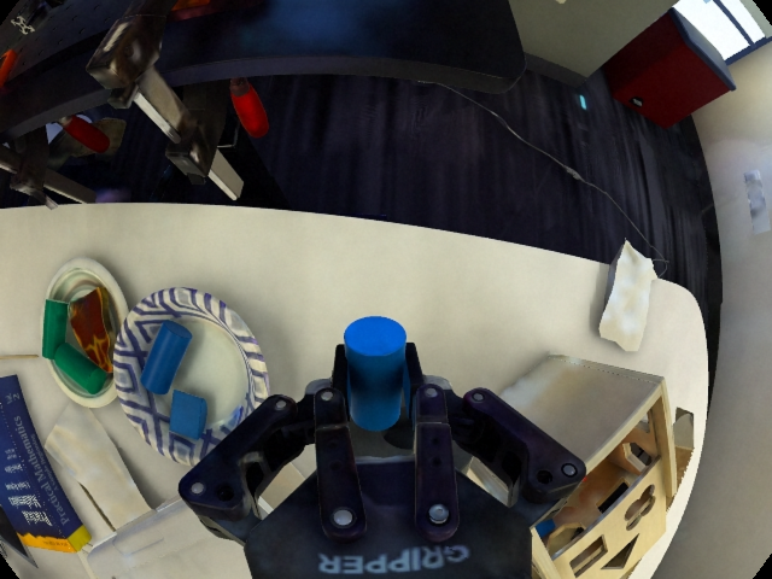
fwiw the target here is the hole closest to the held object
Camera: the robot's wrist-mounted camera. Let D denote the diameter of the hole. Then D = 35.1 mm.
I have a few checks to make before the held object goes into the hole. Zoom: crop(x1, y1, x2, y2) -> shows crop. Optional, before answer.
crop(260, 320, 460, 520)
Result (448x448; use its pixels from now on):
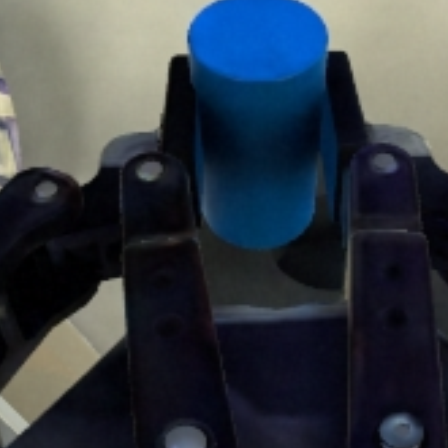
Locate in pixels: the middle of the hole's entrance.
[331, 240]
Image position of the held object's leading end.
[258, 204]
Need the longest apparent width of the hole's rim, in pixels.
126 px
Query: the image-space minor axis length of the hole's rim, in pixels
95 px
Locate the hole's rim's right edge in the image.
[394, 239]
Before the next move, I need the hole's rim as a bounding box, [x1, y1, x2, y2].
[269, 195, 394, 290]
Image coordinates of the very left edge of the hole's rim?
[268, 239]
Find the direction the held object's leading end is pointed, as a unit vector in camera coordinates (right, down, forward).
[-0.02, 0.85, 0.53]
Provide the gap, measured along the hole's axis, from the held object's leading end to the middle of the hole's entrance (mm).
16 mm
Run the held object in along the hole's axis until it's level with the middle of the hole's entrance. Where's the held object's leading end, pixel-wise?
[259, 242]
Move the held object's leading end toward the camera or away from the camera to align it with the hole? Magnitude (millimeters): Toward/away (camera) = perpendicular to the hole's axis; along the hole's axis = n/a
away, 1 mm
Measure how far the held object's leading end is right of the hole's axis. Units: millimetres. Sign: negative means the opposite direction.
-20
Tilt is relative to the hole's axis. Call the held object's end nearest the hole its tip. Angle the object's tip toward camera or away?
toward
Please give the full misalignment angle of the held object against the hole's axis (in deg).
5 deg
